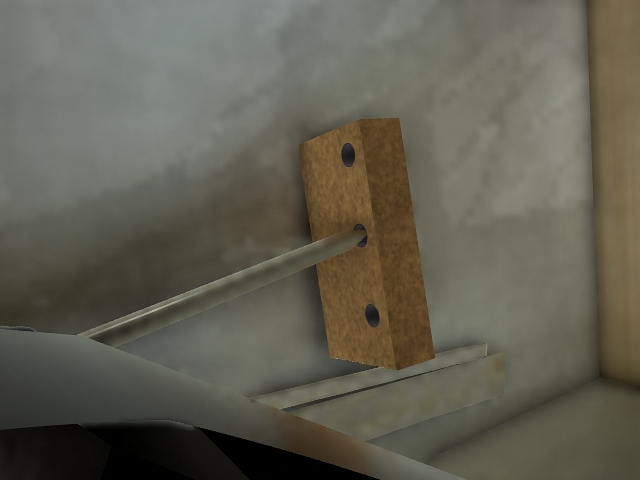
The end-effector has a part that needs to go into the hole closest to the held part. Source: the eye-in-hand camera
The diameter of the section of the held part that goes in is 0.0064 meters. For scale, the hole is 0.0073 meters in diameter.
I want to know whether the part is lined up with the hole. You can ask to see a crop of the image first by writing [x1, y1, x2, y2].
[270, 160, 400, 290]
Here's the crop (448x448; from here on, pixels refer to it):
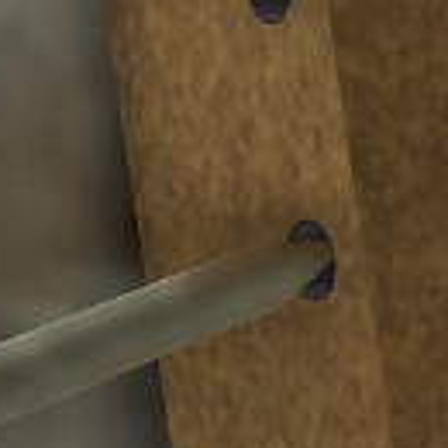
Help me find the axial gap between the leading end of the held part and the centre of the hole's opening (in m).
0.0012 m
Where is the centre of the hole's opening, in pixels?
x=311, y=260
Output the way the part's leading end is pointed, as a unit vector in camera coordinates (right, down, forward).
[0.79, -0.31, 0.52]
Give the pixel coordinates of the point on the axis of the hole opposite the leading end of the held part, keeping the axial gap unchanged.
x=300, y=262
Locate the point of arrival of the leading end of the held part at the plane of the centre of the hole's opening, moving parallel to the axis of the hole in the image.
x=338, y=249
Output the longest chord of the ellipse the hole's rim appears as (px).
75 px
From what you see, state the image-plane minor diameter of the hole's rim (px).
44 px
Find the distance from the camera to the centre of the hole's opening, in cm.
19.6 cm
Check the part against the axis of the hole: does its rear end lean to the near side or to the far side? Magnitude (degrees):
Near side, 0.4°
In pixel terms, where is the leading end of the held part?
x=327, y=251
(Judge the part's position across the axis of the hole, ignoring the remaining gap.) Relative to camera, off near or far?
Near
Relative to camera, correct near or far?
Far
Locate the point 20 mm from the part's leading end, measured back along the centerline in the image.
x=160, y=319
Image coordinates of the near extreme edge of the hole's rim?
x=333, y=257
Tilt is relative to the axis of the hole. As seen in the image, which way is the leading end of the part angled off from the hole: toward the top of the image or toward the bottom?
top
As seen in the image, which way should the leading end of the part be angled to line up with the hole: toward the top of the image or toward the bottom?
bottom
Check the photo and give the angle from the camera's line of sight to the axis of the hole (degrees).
54.2°
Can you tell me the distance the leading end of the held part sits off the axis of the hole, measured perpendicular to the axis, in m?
0.0047 m
